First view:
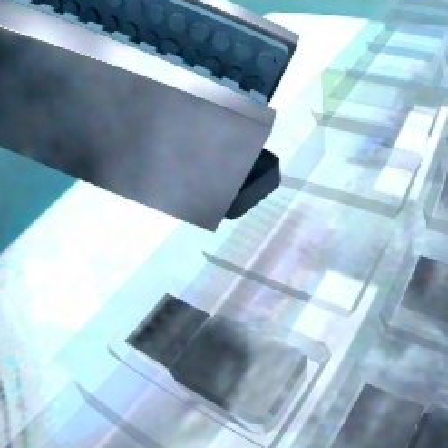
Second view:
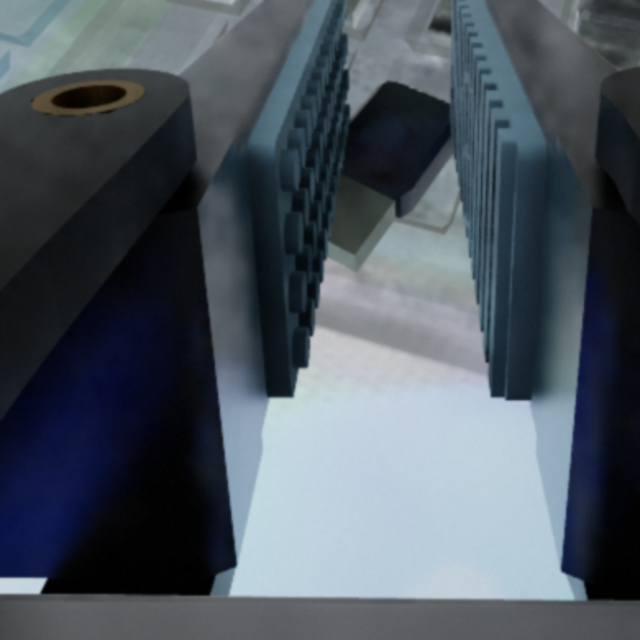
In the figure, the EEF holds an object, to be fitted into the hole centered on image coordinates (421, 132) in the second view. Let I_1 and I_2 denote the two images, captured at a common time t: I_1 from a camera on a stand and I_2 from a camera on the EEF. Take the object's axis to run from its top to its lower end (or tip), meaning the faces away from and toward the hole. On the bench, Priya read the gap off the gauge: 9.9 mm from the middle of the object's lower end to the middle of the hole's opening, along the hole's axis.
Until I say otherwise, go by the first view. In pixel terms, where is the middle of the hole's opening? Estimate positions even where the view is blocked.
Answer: (292, 241)

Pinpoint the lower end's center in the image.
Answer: (208, 174)

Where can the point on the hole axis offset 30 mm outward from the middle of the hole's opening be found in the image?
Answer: (281, 106)

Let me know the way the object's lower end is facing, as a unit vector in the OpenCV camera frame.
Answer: [0.21, 0.77, 0.61]

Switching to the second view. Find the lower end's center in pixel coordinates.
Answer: (377, 184)

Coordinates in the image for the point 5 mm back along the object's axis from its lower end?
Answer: (375, 163)

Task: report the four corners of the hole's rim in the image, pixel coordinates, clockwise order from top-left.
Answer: (397, 52), (500, 73), (450, 229), (332, 199)

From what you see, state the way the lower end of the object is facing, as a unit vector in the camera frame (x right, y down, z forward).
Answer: [0.04, 0.65, 0.76]

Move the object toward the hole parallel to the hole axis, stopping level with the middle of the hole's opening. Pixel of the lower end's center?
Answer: (380, 221)

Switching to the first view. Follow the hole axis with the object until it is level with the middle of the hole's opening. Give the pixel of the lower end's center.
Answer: (216, 210)

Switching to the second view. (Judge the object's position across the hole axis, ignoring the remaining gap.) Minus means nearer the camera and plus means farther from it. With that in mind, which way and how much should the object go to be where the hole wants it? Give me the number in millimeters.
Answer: +17.5 mm

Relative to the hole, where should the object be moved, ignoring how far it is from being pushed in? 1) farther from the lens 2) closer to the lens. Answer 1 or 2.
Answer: 1

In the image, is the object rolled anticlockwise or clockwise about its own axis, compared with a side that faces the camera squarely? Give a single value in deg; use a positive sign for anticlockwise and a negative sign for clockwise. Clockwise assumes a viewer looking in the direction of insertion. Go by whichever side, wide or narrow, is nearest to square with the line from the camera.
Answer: -36

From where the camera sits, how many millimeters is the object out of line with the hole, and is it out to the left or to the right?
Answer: 7.4 mm, to the left

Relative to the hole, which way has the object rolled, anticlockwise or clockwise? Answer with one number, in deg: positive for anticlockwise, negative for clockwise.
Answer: -14

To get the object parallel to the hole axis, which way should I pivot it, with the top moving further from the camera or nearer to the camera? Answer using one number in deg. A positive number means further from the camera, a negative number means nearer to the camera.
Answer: -1
